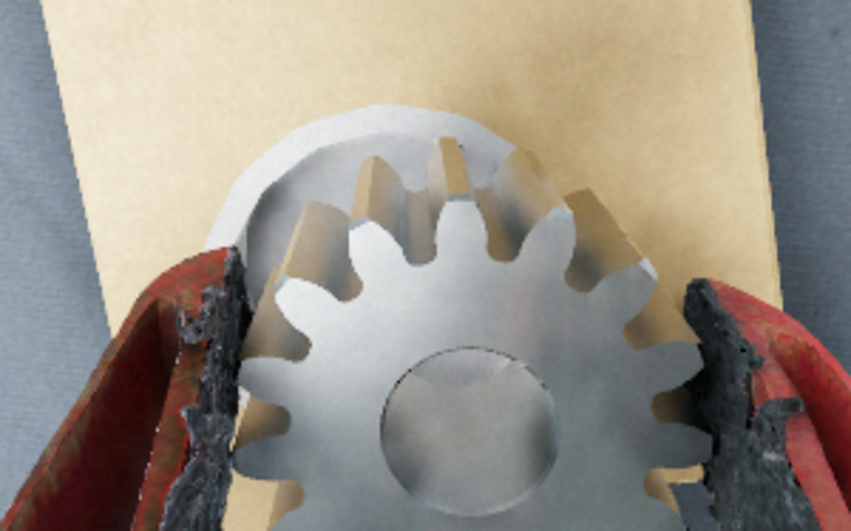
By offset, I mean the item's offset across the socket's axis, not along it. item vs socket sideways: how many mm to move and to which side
7.1 mm, left
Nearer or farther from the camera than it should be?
nearer
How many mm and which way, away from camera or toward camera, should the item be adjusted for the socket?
3.5 mm away from the camera.
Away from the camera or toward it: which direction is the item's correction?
Away from the camera.
